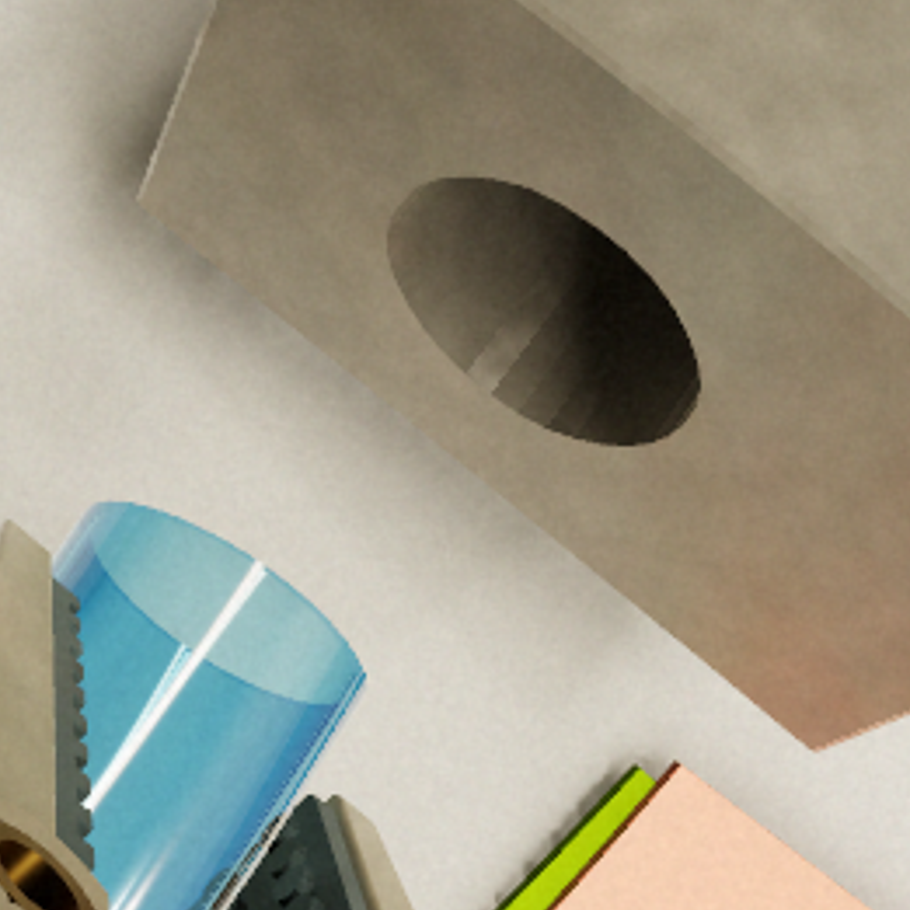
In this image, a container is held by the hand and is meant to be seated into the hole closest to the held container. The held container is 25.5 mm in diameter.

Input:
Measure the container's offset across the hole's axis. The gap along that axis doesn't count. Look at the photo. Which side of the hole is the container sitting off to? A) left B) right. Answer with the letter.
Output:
A
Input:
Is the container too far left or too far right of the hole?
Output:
left
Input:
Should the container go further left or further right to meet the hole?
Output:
right
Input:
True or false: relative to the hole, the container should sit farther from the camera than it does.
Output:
False
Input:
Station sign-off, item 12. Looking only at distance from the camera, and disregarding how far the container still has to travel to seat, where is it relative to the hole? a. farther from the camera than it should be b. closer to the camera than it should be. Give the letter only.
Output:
a
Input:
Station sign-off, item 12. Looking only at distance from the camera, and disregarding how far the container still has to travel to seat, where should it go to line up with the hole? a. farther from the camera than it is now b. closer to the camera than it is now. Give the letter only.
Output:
b
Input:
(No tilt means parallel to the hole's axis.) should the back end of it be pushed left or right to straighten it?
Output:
left
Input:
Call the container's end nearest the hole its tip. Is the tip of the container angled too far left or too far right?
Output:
Too far left
